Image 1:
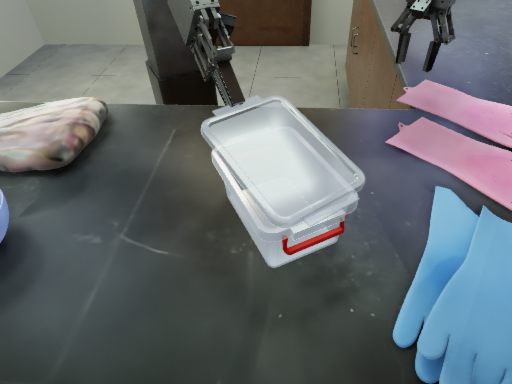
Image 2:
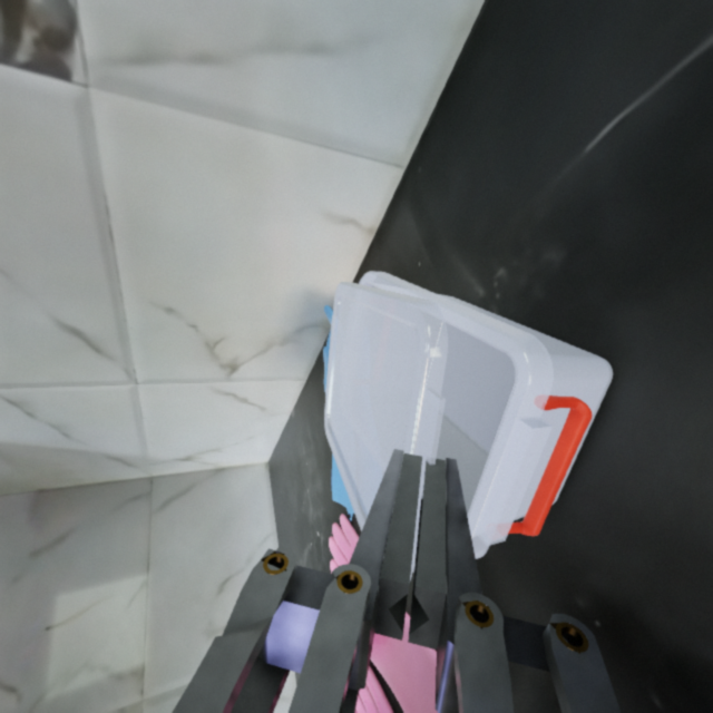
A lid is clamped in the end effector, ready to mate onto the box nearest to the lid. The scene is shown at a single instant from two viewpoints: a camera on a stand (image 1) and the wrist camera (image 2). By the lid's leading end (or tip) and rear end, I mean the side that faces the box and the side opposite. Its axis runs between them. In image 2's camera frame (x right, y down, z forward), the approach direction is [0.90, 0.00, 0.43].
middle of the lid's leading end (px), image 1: [279, 154]
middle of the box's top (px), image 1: [279, 171]
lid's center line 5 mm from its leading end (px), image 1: [279, 152]
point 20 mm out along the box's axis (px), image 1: [279, 159]
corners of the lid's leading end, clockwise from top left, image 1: [195, 127], [279, 96], [371, 184], [279, 234]
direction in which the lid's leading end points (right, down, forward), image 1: [-0.07, 0.61, 0.79]
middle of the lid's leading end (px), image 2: [366, 394]
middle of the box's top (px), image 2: [398, 389]
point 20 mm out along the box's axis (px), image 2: [374, 390]
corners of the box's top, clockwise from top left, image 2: [356, 265], [561, 358], [468, 593], [333, 402]
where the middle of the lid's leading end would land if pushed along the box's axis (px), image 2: [399, 392]
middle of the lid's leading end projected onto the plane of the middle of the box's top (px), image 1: [279, 170]

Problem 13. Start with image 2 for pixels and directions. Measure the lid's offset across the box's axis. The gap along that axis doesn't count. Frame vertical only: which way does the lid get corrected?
Toward the top

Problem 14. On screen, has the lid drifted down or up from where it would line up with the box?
Down

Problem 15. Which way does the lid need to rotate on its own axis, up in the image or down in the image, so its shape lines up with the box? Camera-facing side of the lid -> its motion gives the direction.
down

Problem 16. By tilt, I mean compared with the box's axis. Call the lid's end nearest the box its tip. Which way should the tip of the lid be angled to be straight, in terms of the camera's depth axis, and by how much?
Away from the camera, 10°

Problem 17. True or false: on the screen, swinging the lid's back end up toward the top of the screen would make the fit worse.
True

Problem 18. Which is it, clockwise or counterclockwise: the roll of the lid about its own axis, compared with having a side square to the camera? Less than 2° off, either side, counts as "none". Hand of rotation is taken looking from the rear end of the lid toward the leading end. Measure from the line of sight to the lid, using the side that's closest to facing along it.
clockwise
